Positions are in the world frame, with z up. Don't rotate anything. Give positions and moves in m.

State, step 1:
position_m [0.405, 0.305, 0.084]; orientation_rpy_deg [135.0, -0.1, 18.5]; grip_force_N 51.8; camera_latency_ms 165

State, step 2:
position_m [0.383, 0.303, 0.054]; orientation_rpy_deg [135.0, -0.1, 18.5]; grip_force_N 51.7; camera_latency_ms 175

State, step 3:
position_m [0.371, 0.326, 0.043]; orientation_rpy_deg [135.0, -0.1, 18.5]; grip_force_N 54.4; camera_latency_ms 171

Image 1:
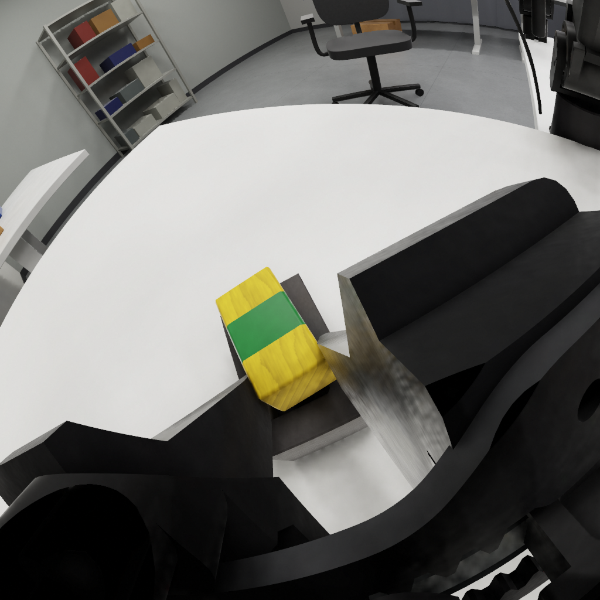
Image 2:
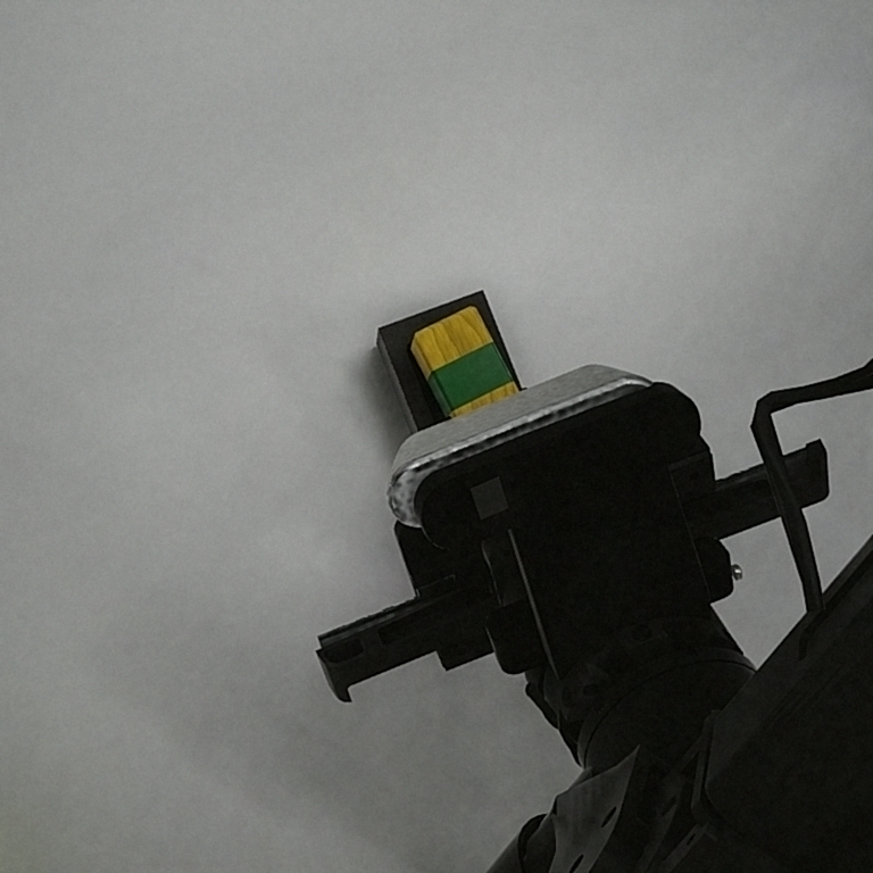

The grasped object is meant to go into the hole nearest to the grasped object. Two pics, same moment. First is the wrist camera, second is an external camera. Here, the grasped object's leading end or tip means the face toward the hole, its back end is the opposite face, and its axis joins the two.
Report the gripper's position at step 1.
[0.405, 0.305, 0.084]

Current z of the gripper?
0.043
